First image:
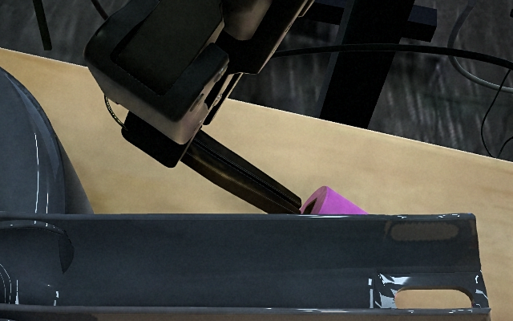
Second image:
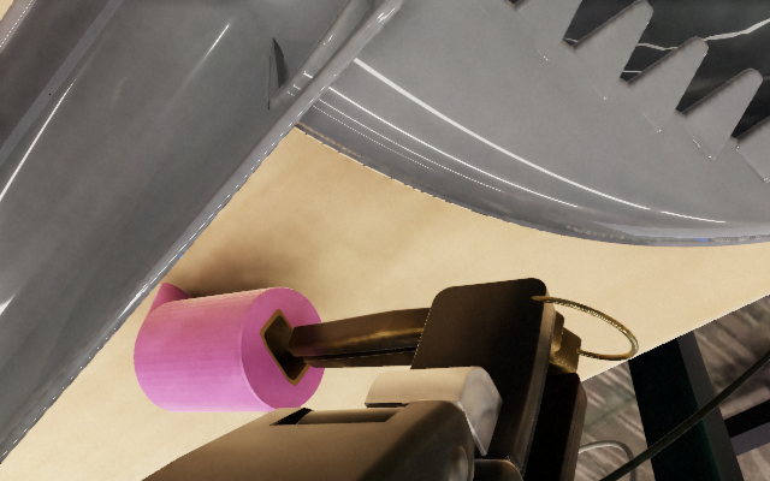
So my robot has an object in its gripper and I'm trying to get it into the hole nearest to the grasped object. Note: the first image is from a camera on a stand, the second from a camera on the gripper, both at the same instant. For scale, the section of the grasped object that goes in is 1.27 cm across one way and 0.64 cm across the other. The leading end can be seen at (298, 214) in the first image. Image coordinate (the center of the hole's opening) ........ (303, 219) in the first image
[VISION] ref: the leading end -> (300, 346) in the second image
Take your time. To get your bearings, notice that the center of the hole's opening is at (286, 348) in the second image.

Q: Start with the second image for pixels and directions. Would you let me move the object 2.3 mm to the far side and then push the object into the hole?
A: Not yet. That move goes the wrong way. Roll the object 19.2° clockwise, as seen from its back end. Move the object 2.3 mm to the near side. Then slide it straight in.
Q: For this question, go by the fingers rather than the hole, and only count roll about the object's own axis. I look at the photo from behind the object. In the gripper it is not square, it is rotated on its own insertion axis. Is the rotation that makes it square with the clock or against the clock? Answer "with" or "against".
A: with
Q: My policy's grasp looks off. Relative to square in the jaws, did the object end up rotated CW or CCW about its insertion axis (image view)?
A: CCW
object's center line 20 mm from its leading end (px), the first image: (251, 183)
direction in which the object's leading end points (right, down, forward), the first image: [0.82, 0.55, 0.16]
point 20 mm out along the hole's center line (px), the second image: (353, 343)
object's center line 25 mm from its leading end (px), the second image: (385, 342)
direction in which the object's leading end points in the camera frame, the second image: [-0.79, 0.12, 0.60]
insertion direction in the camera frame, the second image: [-0.80, 0.13, 0.59]
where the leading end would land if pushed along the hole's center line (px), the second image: (293, 347)
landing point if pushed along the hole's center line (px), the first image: (302, 217)
